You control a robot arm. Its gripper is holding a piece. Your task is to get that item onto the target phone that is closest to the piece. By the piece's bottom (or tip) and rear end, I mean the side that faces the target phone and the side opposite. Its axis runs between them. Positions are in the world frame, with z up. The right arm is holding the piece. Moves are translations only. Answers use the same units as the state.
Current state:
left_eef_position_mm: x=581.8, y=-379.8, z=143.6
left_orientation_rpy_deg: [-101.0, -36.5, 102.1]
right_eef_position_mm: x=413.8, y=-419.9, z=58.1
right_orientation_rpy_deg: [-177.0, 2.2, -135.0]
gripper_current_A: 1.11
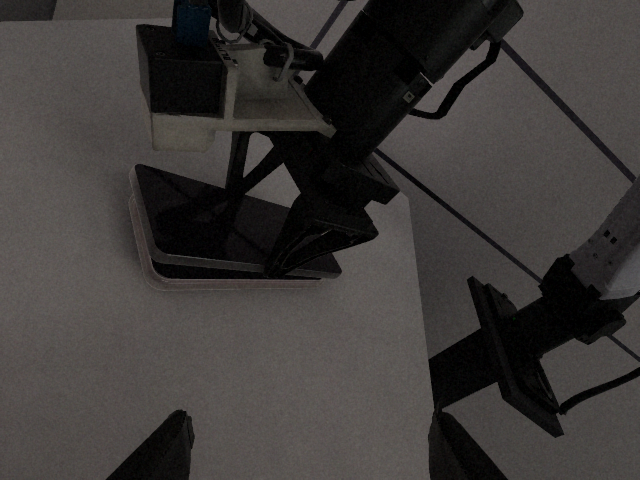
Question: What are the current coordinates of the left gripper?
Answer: x=581.8, y=-379.8, z=143.6
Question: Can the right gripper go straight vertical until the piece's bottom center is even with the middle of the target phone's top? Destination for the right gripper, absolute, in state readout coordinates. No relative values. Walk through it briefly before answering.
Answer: Now at x=413.8, y=-419.9, z=58.1
Move by x=0.0, y=0.0, z=-8.5
x: 413.8 + 0.0 = 413.8
y: -419.9 + 0.0 = -419.9
z: 58.1 - 8.5 = 49.6
So: x=413.8, y=-419.9, z=49.6
